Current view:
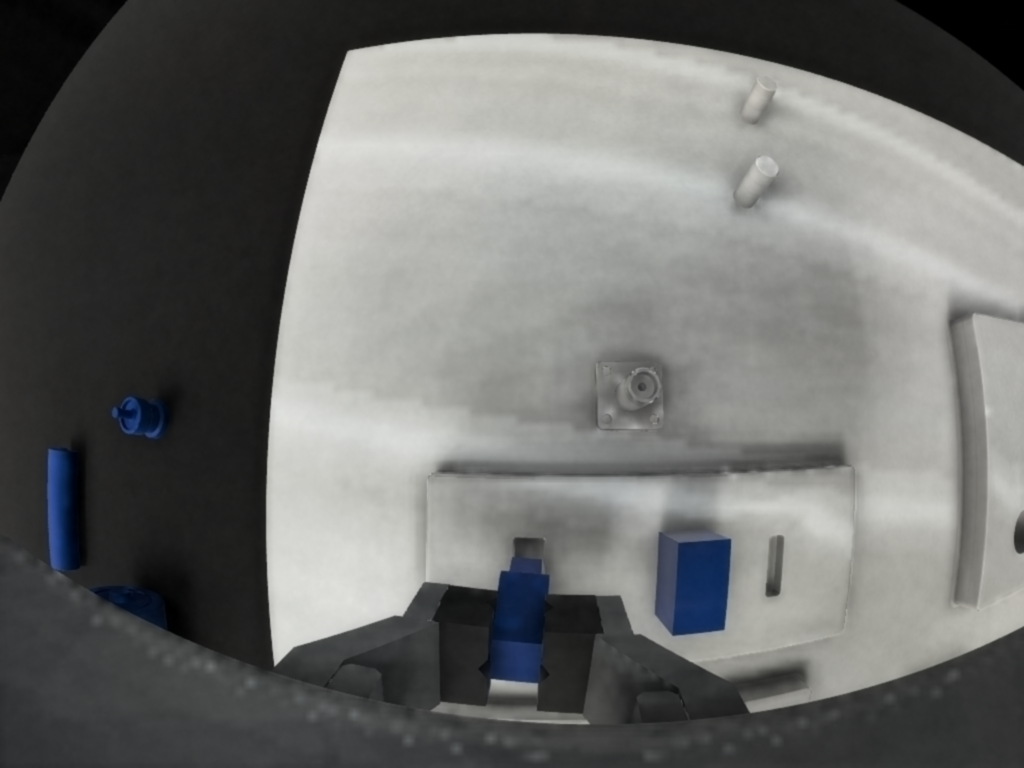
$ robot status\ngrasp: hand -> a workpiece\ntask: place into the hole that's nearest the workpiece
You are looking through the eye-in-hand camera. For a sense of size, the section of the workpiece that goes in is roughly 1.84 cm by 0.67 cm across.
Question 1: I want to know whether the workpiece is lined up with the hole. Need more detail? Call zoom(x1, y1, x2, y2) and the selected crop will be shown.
zoom(420, 490, 630, 700)
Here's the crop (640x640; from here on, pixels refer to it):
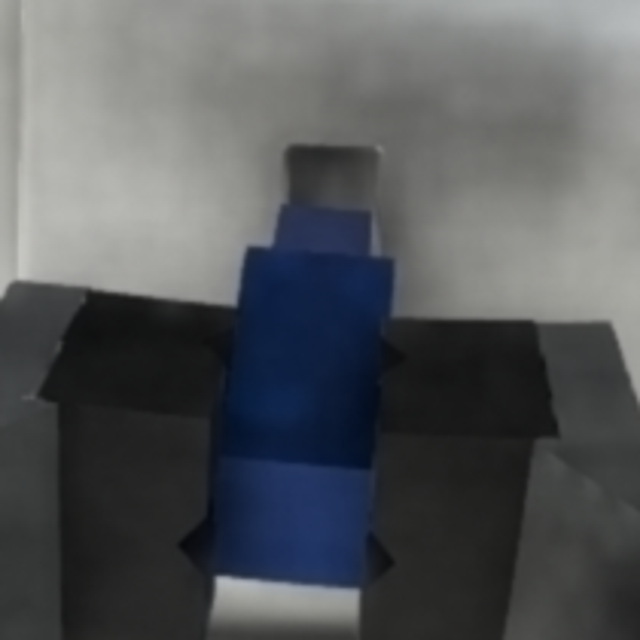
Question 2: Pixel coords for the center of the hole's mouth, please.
(330, 266)
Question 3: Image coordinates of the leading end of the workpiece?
(317, 315)
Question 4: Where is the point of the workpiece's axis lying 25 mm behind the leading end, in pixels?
(291, 523)
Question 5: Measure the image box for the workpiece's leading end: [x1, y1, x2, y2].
[265, 203, 373, 416]
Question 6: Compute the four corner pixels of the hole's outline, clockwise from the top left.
(283, 144), (381, 146), (376, 382), (280, 380)
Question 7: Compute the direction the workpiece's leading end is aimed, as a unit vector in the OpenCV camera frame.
[0.08, -0.09, 0.99]
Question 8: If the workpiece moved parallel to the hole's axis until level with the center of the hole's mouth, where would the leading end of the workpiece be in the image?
(318, 295)
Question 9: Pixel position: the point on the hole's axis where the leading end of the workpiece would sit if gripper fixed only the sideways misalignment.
(329, 284)
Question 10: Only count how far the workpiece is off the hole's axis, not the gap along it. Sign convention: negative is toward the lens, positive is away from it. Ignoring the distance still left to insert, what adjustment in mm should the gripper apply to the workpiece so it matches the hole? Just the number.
-2.5
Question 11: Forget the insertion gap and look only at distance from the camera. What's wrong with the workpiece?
Too far from the camera.
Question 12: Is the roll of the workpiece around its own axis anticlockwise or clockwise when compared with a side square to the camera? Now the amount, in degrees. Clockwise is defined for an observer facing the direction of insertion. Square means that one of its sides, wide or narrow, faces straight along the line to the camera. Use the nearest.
anticlockwise, 1°
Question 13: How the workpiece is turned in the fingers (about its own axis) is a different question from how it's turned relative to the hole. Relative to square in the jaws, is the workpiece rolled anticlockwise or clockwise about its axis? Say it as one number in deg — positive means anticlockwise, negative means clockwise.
-1
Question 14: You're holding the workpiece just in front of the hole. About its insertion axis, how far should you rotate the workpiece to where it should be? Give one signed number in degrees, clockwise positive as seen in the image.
-4°
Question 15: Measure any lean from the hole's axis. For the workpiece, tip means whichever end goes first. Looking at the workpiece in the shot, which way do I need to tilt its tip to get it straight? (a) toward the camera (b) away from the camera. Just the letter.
b
